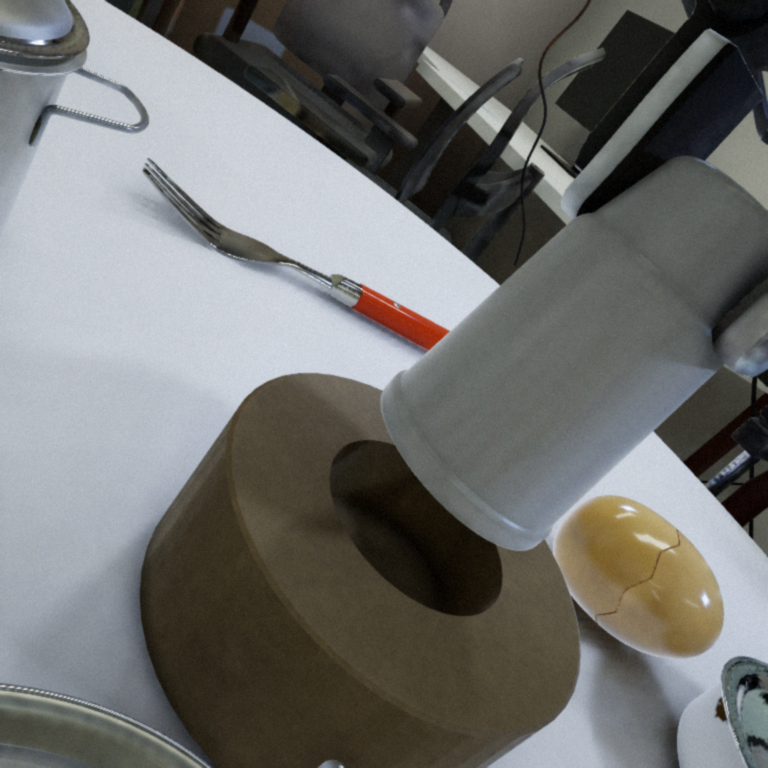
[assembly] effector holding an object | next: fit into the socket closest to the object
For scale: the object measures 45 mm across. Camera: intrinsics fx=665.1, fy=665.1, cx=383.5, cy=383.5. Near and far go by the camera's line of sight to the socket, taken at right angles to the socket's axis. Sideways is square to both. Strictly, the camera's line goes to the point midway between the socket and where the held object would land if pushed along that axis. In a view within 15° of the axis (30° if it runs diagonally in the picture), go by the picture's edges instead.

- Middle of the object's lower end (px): [458, 464]
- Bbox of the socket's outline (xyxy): [329, 440, 502, 615]
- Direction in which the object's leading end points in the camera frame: [-0.65, 0.68, 0.34]
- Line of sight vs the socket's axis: 58°
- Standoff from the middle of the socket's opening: 19.8 mm
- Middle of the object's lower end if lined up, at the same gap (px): [473, 464]
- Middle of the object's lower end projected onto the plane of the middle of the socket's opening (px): [403, 521]
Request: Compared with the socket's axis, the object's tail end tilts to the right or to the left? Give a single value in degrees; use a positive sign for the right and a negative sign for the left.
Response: 3
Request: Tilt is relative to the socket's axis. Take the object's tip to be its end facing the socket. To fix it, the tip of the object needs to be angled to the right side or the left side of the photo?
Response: It needs to be angled to the right side.
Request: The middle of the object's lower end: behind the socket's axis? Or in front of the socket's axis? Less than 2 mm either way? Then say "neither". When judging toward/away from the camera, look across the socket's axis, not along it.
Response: In front
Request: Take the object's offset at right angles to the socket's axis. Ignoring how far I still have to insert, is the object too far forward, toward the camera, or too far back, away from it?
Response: It's too far forward.
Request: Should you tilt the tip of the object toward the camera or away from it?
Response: away
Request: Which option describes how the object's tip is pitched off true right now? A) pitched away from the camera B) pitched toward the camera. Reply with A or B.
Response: B
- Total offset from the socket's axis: 5.6 mm
